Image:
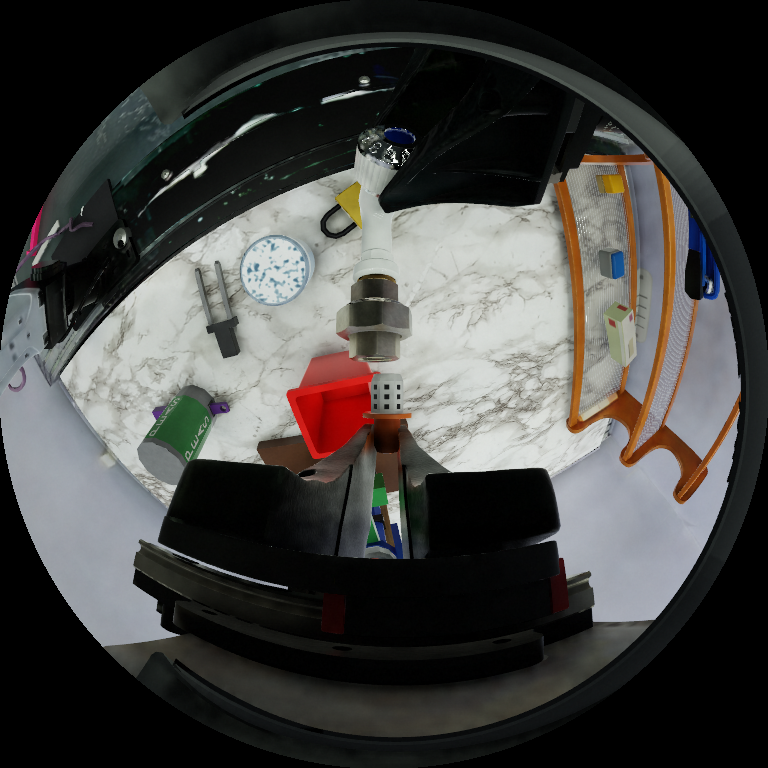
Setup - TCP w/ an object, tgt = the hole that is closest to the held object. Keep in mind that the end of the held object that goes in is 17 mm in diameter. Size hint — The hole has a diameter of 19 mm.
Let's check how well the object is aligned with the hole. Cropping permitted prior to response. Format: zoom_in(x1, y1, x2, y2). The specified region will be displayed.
zoom_in(300, 340, 460, 500)
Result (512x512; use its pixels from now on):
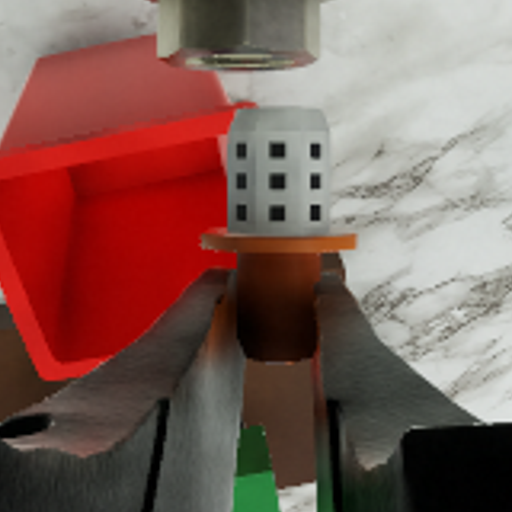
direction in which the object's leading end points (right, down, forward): [0.00, -1.00, 0.03]
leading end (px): (280, 109)
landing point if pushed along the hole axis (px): (279, 63)
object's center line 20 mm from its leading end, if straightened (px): (280, 228)
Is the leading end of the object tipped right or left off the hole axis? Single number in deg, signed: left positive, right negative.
0
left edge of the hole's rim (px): (183, 63)
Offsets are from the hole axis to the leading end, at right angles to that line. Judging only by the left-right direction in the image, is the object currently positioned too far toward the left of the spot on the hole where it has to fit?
No
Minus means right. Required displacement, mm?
7 mm
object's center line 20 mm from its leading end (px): (279, 228)
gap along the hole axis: 8 mm
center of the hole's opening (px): (239, 63)
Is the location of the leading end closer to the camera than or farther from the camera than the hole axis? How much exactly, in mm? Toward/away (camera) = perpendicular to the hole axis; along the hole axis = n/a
Unclear from this view: probably between 8 mm closer and 10 mm farther. I'd look again from closer, or from another side.
